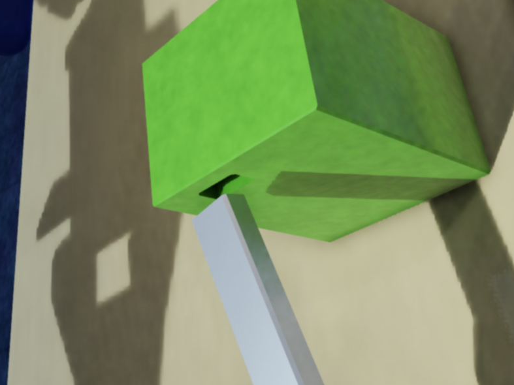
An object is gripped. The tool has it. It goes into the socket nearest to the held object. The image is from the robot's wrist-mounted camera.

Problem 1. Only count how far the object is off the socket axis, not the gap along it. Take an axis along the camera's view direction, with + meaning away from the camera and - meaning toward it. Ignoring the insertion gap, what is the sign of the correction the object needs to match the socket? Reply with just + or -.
+
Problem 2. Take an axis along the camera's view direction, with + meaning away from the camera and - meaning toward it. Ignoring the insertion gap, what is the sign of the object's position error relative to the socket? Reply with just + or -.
-
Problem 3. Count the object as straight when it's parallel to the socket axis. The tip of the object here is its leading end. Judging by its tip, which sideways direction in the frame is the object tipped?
Left
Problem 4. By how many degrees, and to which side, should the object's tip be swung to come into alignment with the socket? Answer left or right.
13.8 degrees, right
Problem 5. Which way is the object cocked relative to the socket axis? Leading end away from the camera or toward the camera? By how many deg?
away, 0.5 degrees
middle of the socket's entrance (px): [225, 187]
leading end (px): [216, 208]
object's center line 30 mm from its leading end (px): [270, 345]
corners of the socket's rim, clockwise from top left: [196, 194], [232, 173], [255, 179], [219, 199]
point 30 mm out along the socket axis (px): [243, 323]
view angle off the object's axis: 68.4 degrees
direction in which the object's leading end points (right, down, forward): [-0.35, -0.82, 0.45]
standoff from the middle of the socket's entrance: 0.0066 m
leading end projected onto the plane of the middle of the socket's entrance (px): [213, 179]
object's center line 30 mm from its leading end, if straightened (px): [234, 354]
